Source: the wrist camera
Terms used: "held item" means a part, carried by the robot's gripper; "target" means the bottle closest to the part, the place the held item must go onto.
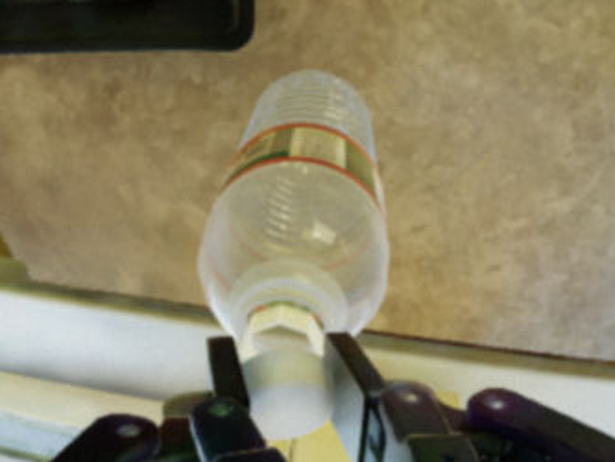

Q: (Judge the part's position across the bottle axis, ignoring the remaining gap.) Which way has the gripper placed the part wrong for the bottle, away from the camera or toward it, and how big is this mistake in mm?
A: Away from the camera, 3.5 mm.
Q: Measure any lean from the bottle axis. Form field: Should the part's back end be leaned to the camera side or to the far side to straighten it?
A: The back end should be leaned 11° to the camera side.
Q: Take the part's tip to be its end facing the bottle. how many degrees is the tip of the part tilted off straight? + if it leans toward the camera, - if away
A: +11°
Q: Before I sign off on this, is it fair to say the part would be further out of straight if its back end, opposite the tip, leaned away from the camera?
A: Yes
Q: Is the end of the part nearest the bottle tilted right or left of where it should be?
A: left
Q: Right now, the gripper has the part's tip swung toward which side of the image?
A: Left
